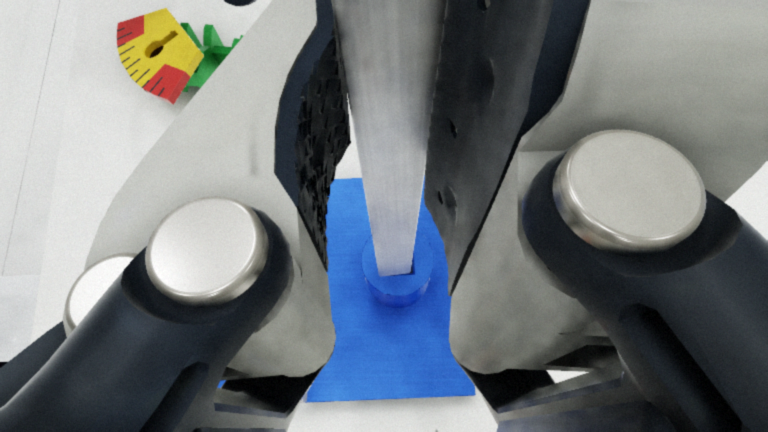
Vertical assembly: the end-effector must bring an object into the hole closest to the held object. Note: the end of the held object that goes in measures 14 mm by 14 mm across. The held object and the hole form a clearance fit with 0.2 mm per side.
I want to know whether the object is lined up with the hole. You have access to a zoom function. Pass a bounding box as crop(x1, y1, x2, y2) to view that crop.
crop(330, 210, 440, 320)
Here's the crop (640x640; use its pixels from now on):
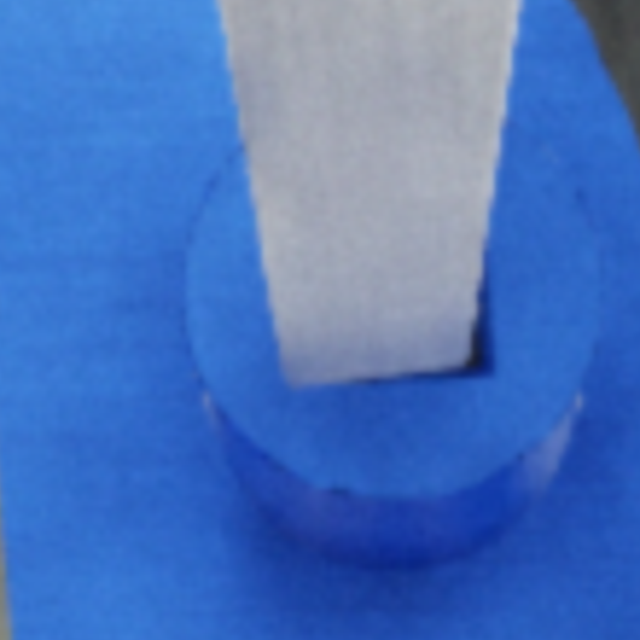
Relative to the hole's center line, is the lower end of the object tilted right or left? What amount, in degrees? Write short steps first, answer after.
Lower end at [365, 289]
50 mm back along its center line: [360, 70]
If it were straight, that would be at [358, 70]
The difference has a component of 2.1 px right
At about 17.36 px/mm, that's 2.1 / 17.36 = 0.1 mm
Its top leans asin(0.1 / 50) = 0° that way
=> 0°
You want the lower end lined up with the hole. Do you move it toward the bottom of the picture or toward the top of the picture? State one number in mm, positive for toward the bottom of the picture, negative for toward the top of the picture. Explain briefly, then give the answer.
Lower end at [365, 289], hole at [392, 286]
Gap along the axis ≈ 18.2 mm
Pushed straight in, it lands at [367, 344]
Its miss has a component of 58.7 px toward the bottom of the picture
Scale that way ≈ 11.63 px/mm
Offset = 58.7 / 11.63 = 5.0 mm
=> -5.0
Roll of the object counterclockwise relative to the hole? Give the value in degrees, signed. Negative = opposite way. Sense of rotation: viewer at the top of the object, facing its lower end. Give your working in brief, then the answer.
Across its lower end, its midline runs from [275, 301] to [456, 278]
Matched to the hole, that would run from [274, 294] to [457, 285]
So it's rolled about 5° counterclockwise
=> 5
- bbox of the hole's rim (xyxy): [299, 195, 487, 378]
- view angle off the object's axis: 15°
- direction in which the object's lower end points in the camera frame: [0.03, 0.35, 0.94]
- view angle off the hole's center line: 15°
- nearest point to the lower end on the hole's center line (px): [392, 226]
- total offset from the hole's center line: 5.5 mm
